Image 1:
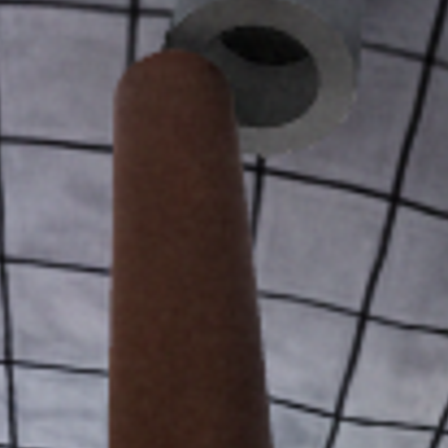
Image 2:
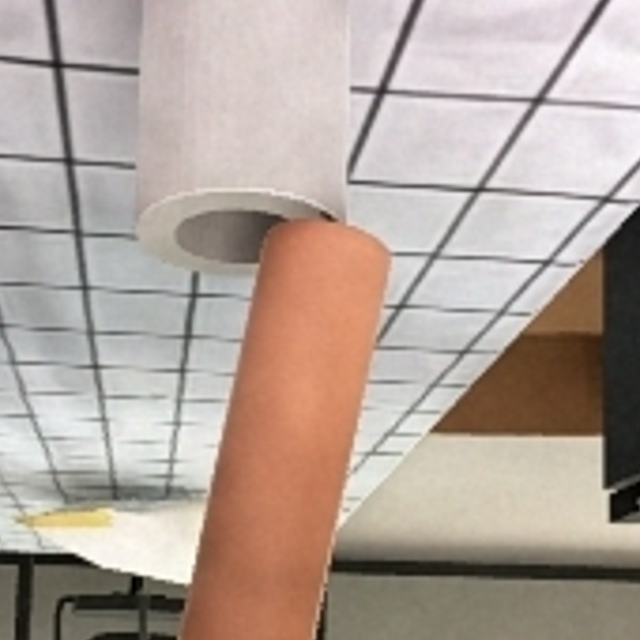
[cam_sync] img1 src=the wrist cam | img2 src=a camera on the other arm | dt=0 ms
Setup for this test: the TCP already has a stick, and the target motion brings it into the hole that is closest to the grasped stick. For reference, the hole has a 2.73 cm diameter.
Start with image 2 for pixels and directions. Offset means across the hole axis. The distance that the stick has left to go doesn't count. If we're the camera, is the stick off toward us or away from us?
toward us
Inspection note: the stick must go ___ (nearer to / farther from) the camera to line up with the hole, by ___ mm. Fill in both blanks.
Farther from, 4.0 mm
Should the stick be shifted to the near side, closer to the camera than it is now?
No
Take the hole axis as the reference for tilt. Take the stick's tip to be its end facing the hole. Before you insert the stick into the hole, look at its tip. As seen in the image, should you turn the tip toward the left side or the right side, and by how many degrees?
The left side, 10 degrees
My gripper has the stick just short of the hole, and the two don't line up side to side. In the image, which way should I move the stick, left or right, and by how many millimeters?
Left, 18.1 mm
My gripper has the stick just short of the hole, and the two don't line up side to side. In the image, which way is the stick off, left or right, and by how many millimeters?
Right, 18.1 mm
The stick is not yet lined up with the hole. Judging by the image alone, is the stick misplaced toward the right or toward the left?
Toward the right
